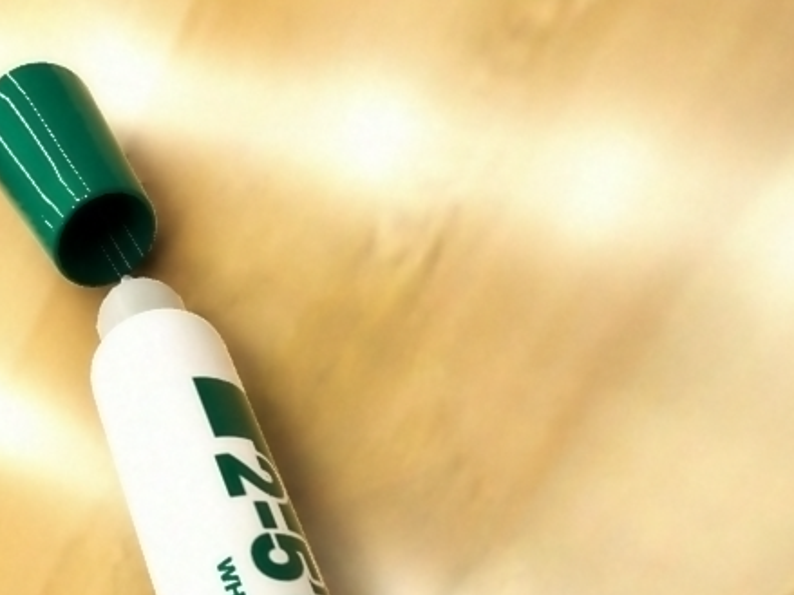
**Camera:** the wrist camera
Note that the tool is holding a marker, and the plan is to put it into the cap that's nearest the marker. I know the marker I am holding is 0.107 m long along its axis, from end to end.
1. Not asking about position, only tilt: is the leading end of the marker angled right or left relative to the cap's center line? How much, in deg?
Right, 9 deg
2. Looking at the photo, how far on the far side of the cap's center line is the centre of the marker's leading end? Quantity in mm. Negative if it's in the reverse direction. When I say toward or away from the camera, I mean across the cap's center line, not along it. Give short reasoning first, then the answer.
Leading end at (126, 278), cap at (106, 241)
Gap along the axis ≈ 4.1 mm
Pushed straight in, it lands at (112, 256)
Its miss has a component of 16.1 px away from the camera
Scale that way ≈ 5.75 px/mm
Offset = 16.1 / 5.75 = 2.8 mm
=> 2.8
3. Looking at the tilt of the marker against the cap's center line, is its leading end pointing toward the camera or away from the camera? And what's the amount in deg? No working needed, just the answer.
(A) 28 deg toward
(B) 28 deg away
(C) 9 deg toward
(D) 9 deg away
D
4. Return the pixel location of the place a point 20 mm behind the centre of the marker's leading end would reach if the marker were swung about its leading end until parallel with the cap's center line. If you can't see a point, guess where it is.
(196, 389)
